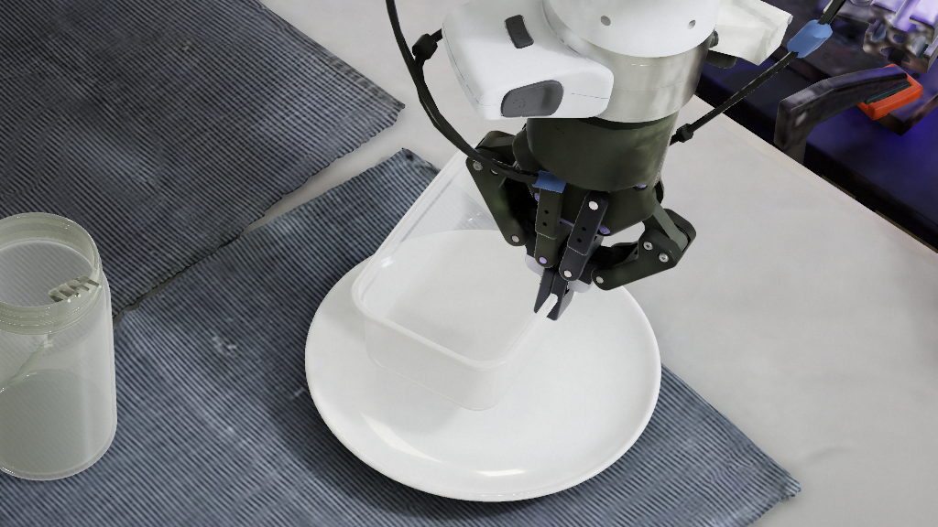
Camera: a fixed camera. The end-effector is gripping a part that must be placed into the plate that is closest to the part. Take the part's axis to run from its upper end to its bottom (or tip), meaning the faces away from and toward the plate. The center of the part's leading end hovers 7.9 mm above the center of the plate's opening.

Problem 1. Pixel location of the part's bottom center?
[479, 314]
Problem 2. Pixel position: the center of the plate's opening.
[483, 361]
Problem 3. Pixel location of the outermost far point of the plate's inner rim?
[493, 237]
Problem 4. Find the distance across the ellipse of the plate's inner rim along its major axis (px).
339
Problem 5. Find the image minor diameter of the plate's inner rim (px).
254
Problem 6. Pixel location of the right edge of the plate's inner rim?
[653, 375]
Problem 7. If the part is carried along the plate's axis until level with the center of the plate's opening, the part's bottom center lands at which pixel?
[478, 323]
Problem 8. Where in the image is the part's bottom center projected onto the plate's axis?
[484, 351]
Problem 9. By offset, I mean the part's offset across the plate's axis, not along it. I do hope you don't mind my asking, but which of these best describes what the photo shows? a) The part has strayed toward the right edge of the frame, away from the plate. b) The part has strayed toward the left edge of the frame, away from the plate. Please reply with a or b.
b
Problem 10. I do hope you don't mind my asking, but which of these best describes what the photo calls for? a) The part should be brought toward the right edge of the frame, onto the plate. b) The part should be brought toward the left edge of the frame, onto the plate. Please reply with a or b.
a
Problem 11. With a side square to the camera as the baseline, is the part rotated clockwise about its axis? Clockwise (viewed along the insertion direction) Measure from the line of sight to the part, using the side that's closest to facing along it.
yes
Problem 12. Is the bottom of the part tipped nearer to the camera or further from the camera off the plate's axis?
nearer
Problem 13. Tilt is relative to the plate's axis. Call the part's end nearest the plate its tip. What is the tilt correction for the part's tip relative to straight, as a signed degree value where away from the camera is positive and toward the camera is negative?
+2°
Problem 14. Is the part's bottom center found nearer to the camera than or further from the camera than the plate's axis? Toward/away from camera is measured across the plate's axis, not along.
further
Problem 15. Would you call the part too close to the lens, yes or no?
No
